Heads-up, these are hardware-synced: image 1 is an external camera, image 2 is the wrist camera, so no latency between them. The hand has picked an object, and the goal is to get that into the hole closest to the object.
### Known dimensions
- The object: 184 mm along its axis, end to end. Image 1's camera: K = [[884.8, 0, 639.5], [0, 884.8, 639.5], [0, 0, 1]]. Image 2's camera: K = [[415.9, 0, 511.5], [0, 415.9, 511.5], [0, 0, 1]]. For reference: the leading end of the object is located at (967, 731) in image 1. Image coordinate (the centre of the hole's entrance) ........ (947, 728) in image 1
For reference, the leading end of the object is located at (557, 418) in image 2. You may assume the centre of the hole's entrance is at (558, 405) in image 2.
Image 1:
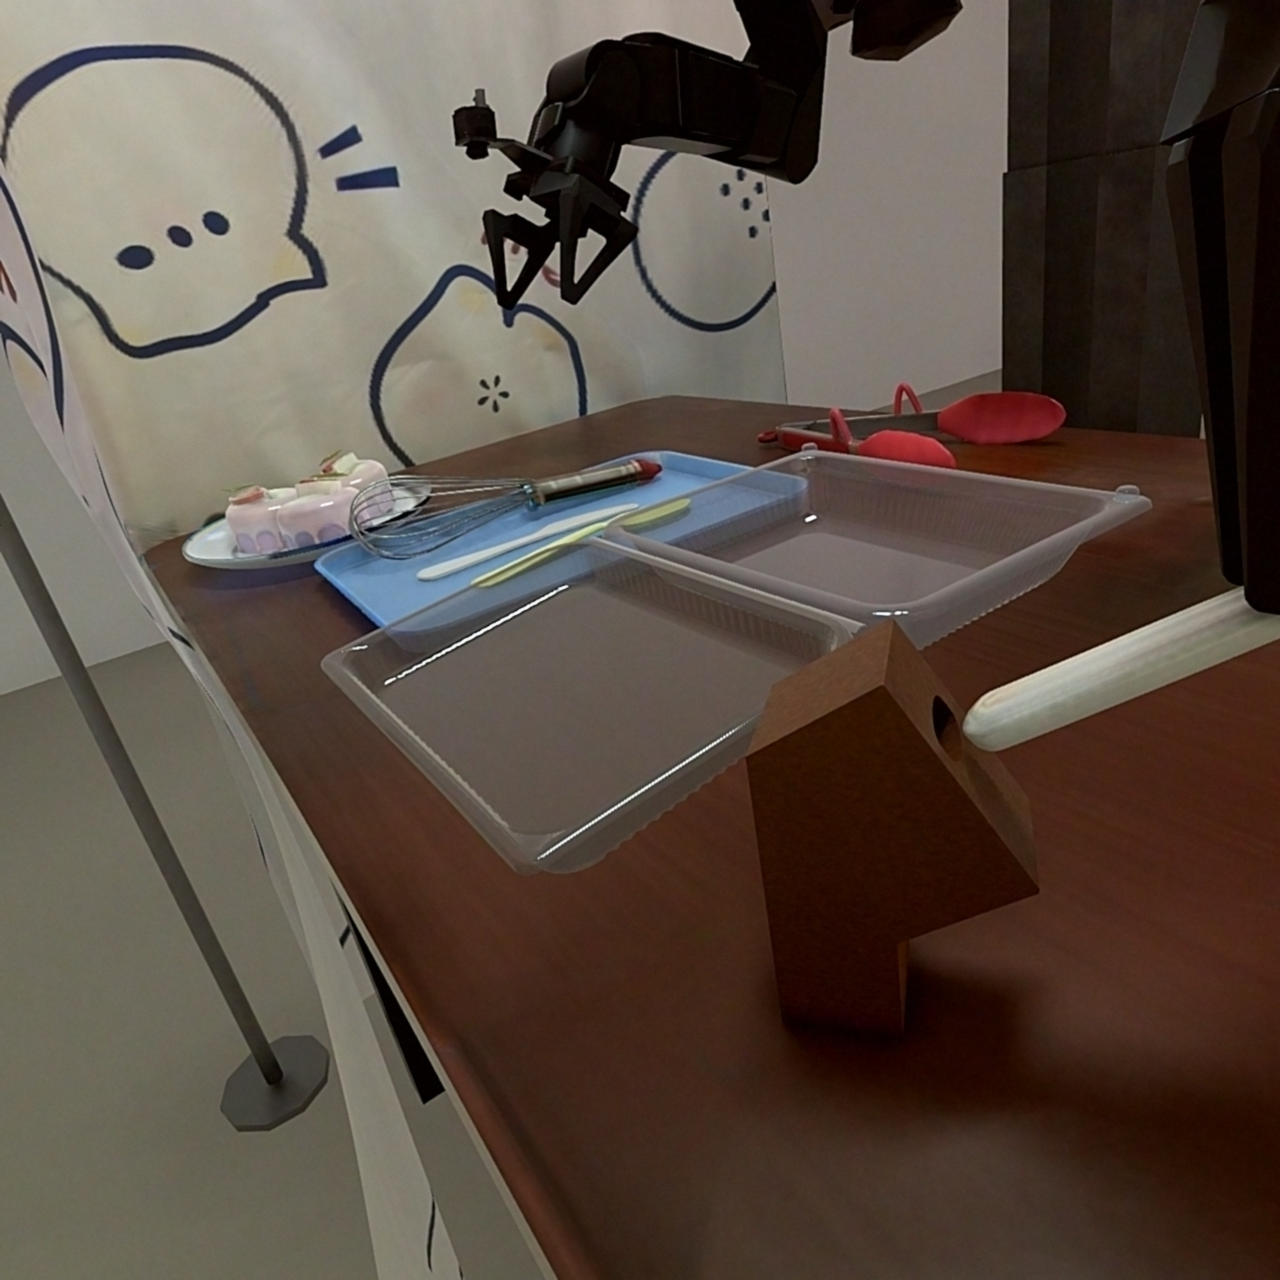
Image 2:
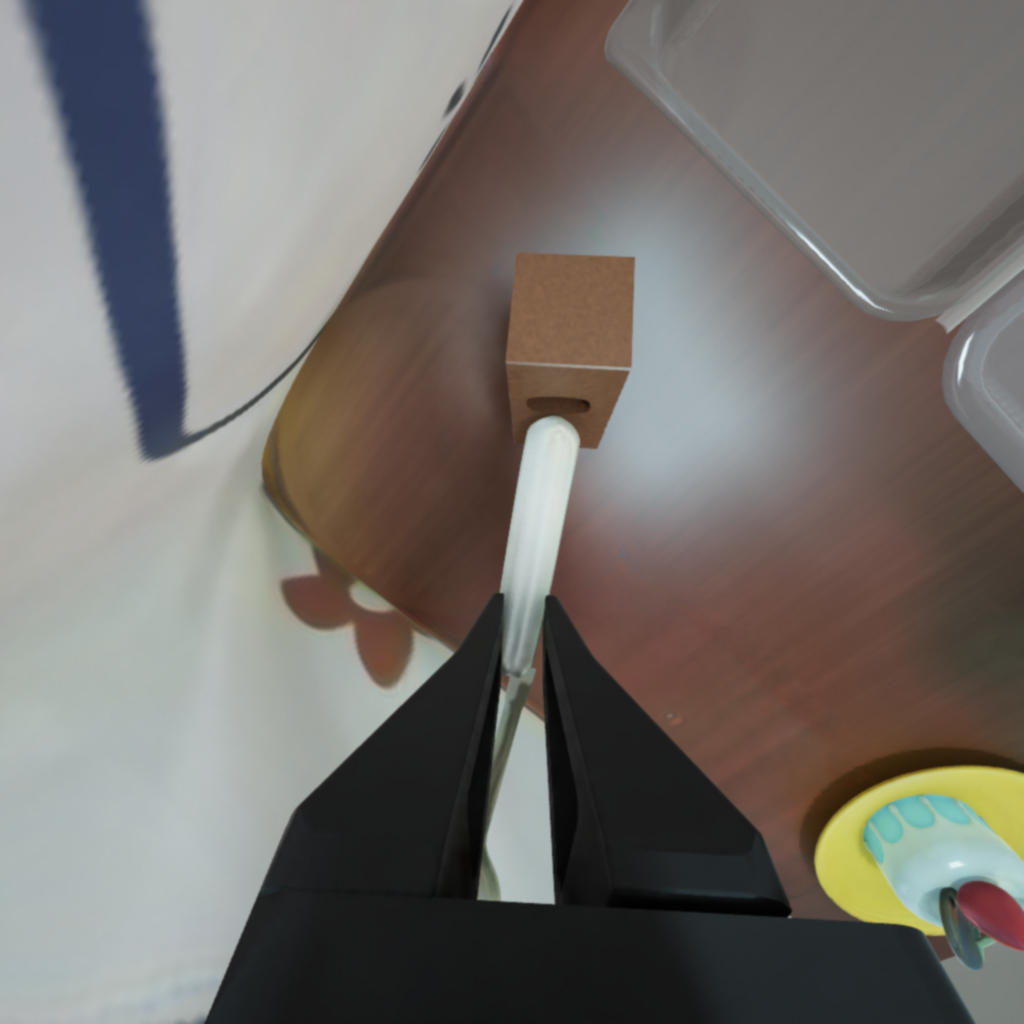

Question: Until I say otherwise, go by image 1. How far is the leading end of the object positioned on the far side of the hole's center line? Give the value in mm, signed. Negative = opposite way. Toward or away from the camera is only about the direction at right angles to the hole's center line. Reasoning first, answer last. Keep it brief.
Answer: Image 1: leading end at (967, 731), hole at (947, 728)
Image 2: leading end at (557, 418), hole at (558, 405)
Let g be the gap along the axis, d the offset away from image 1's camera, and s the offset downward in image 1
s ≈ 2.4 mm
In image 1 it looks 3.4 mm out along the axis: 0.96 g + 0.28 d = 3.4
In image 2 it looks -0.1 mm across the axis (right is positive): 0.88 d - 0.48 s = -0.1
Solving: g = 3.2 mm, d = 1.2 mm
Answer: 1.2
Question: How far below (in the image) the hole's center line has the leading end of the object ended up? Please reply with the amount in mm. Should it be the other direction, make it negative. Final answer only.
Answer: 2.4
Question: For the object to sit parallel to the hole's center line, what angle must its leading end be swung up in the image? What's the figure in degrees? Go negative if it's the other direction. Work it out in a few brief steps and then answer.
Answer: Leading end at (967, 731)
50 mm back along its center line: (1207, 632)
If it were straight, that would be at (1202, 620)
The difference has a component of 13.0 px down in the image
At about 5.5 px/mm, that's 13.0 / 5.5 = 2.4 mm
Its back end leans asin(2.4 / 50) = 3° that way, so its leading end points up in the image
Answer: -3
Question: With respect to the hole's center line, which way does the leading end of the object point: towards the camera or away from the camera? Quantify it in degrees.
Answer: away, 6°
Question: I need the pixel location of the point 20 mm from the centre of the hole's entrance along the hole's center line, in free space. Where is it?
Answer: (1031, 687)
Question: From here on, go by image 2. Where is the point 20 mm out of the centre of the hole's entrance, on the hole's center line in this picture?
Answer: (553, 464)
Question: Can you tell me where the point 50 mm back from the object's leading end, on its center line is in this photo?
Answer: (527, 569)
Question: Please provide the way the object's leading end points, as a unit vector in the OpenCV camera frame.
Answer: [0.20, -0.96, 0.21]
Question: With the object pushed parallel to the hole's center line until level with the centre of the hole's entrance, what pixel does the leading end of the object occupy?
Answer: (557, 409)
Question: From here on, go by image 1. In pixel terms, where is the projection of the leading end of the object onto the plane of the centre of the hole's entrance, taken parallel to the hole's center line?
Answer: (954, 737)
